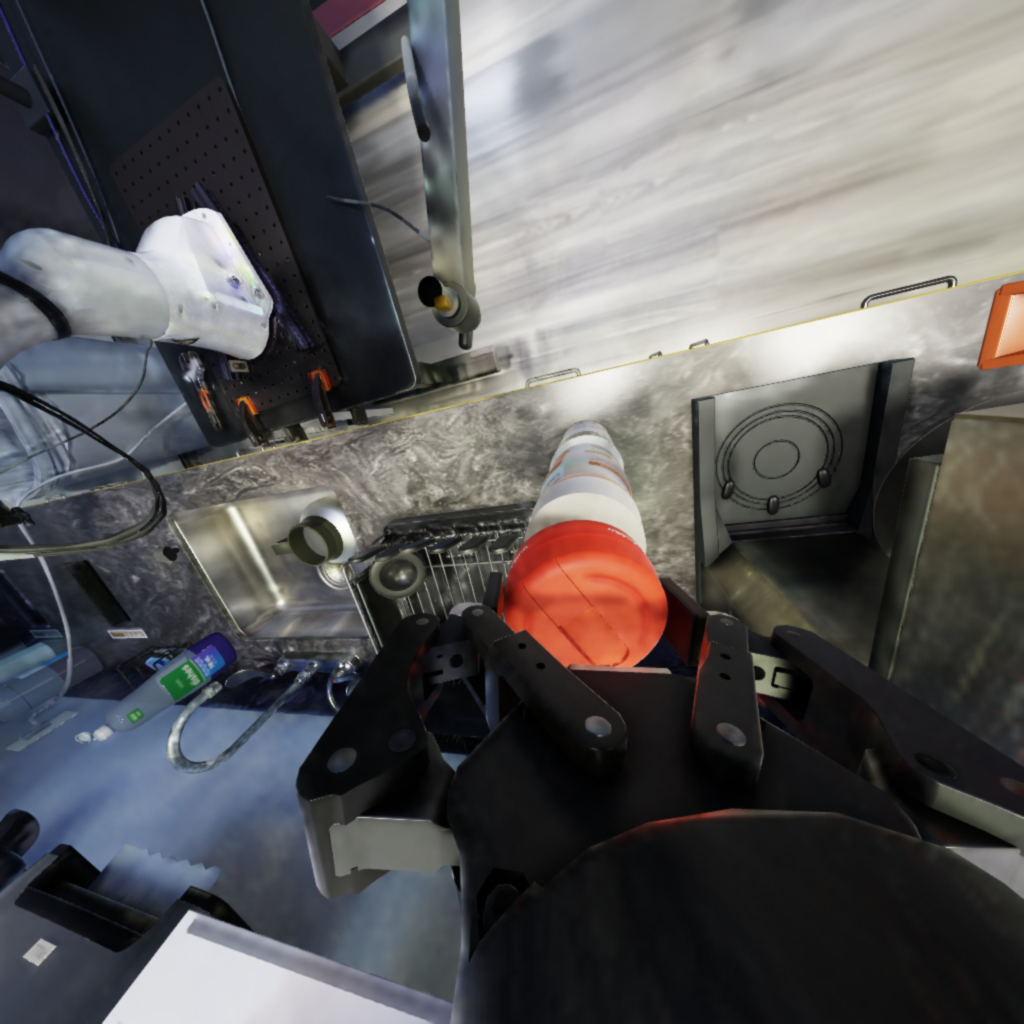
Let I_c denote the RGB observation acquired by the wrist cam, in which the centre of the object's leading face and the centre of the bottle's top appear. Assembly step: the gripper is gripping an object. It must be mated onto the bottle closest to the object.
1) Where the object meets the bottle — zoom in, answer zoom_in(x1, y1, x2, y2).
zoom_in(460, 460, 700, 700)
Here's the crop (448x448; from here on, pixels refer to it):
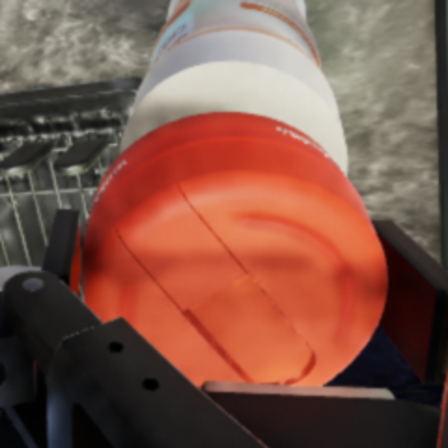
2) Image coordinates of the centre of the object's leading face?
[215, 230]
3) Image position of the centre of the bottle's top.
[227, 171]
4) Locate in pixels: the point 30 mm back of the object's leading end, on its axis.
[234, 308]
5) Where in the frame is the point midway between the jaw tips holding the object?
[213, 233]
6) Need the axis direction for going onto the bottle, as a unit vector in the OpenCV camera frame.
[0.21, -0.36, 0.91]
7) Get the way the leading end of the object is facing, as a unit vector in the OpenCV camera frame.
[0.03, -0.41, 0.91]
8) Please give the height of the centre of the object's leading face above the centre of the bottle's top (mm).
12.1 mm
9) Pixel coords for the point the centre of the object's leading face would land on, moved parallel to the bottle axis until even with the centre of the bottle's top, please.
[216, 208]
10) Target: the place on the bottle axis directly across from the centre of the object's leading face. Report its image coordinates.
[226, 192]
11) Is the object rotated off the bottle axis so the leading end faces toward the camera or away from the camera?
Toward
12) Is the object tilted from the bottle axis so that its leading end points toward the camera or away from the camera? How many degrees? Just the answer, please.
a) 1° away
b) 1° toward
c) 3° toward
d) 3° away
c
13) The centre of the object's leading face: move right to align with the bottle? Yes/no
Yes
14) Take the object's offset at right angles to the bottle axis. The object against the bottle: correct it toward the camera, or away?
toward the camera
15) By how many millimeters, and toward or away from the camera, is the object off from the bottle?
12.8 mm away from the camera.
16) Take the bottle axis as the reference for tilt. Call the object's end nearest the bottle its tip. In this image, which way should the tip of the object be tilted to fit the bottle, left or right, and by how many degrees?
Right, 10 degrees
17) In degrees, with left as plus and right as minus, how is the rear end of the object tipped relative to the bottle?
-10°
